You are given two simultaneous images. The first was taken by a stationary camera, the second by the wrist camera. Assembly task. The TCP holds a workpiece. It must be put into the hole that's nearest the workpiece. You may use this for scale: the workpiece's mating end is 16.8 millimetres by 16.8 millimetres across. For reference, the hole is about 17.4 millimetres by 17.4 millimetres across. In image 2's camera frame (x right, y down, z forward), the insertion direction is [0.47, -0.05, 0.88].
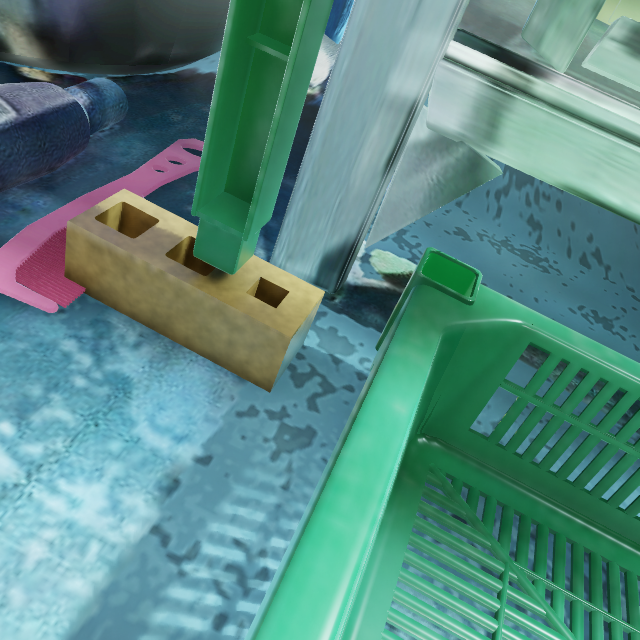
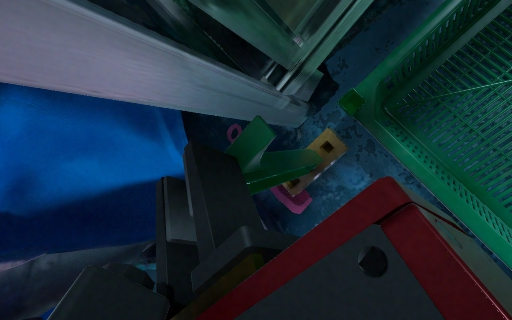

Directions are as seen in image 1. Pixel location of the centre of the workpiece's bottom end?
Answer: (223, 256)
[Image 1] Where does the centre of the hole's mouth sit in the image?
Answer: (197, 255)
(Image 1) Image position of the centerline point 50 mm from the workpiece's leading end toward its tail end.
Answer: (254, 127)
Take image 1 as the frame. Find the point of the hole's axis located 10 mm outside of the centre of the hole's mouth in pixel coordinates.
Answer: (202, 233)
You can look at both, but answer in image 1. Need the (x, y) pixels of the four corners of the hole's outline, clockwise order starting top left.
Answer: (163, 255), (189, 235), (228, 255), (205, 277)
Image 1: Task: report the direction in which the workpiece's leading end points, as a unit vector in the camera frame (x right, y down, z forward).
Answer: [-0.29, 0.72, 0.63]
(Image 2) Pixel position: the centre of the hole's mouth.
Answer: (308, 164)
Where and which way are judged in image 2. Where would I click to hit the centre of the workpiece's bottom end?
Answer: (313, 159)
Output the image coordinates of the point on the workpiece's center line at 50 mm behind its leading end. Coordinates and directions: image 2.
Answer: (299, 163)
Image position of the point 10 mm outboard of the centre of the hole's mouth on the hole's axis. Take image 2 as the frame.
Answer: (305, 165)
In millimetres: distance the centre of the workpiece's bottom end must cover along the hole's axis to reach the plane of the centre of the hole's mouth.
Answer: 5.8 mm
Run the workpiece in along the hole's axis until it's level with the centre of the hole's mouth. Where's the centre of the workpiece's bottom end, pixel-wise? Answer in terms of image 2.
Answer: (315, 159)
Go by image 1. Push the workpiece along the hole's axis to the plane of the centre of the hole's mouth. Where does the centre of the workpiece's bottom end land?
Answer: (220, 268)
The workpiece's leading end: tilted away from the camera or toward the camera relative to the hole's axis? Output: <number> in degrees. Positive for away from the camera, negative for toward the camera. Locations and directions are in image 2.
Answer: -1
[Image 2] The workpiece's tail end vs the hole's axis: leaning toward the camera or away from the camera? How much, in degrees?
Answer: Away, 1°
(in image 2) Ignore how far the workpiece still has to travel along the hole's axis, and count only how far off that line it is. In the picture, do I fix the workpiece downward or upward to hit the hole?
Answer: Fix it downward in the picture.
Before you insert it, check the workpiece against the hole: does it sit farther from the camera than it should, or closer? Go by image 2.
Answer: Closer
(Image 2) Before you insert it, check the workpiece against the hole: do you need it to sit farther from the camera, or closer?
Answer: Farther
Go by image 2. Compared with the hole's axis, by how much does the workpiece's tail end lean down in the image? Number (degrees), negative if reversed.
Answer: 1
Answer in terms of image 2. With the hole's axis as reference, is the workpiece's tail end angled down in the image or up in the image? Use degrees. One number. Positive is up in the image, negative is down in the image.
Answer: -1
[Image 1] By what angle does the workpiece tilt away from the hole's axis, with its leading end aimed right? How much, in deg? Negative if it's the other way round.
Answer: 1
